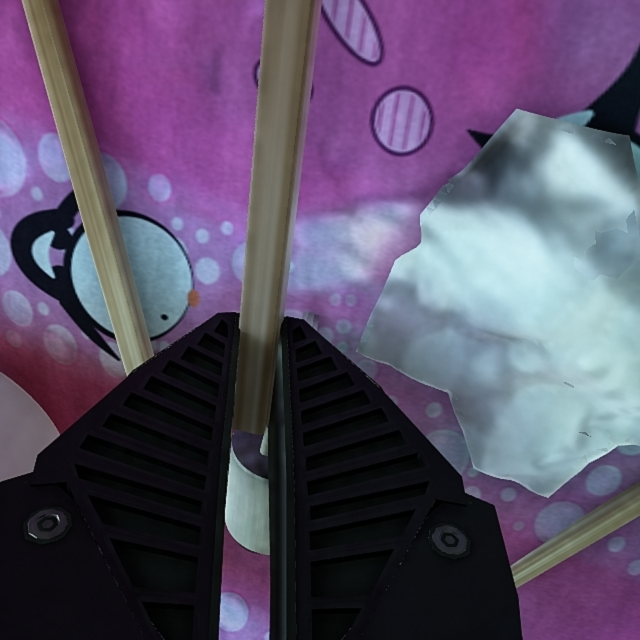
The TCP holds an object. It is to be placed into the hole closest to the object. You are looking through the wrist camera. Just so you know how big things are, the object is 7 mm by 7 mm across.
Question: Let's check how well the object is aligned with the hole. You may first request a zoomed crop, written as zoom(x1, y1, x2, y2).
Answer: zoom(160, 270, 370, 480)
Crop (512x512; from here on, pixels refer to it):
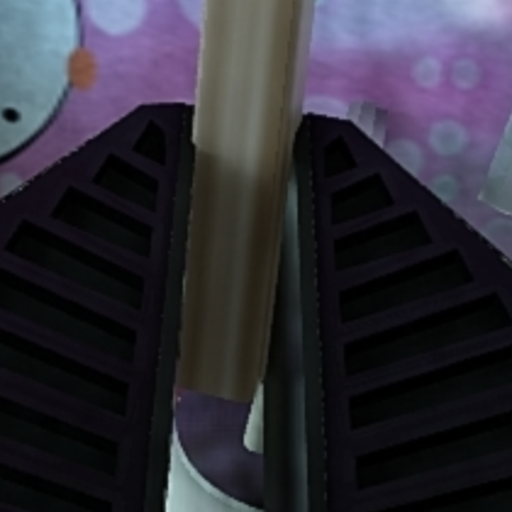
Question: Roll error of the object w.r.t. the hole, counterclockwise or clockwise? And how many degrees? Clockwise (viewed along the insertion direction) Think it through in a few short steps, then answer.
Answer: Across its leading end, its midline runs from (189, 377) to (253, 392)
Matched to the hole, that would run from (189, 379) to (253, 390)
So it's rolled about 5° clockwise
Answer: 5° clockwise
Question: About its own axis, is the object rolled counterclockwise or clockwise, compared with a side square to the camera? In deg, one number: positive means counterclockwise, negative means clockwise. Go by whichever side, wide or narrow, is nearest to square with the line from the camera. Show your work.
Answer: Across its leading end, its midline runs from (189, 377) to (253, 392)
Square to the camera, that would run from (188, 382) to (254, 387)
So it's rolled about 12° clockwise
Answer: -12
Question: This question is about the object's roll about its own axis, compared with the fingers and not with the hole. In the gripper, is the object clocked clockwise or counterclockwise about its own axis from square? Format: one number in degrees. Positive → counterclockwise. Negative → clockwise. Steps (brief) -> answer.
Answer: Across its leading end, its midline runs from (189, 377) to (253, 392)
Square in the fingers, that would run from (188, 383) to (254, 386)
So it's rolled about 14° clockwise
Answer: -14
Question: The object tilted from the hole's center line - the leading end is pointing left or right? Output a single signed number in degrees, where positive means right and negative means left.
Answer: 0
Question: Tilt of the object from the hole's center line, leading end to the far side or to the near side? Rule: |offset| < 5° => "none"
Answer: none
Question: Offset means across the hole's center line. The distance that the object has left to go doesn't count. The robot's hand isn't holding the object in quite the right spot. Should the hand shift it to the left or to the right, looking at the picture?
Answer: It should shift it to the right.
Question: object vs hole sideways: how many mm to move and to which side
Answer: 6.7 mm, right
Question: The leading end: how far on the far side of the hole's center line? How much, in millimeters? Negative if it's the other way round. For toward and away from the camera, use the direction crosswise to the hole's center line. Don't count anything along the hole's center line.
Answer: 0.9
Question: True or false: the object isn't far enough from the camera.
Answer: False
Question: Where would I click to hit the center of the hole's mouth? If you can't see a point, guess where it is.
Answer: (298, 422)
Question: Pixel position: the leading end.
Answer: (221, 385)
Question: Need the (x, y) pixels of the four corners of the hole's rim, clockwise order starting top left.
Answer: (258, 380), (354, 397), (341, 467), (240, 449)
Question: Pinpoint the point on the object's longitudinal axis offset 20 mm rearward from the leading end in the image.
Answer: (241, 193)
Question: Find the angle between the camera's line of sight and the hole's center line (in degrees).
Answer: 45
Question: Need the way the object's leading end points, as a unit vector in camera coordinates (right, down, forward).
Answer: [-0.13, 0.81, 0.57]
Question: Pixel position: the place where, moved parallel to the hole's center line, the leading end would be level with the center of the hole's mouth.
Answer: (219, 405)
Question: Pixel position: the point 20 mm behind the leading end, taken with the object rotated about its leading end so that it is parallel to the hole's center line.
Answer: (242, 192)
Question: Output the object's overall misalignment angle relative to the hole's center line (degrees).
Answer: 0
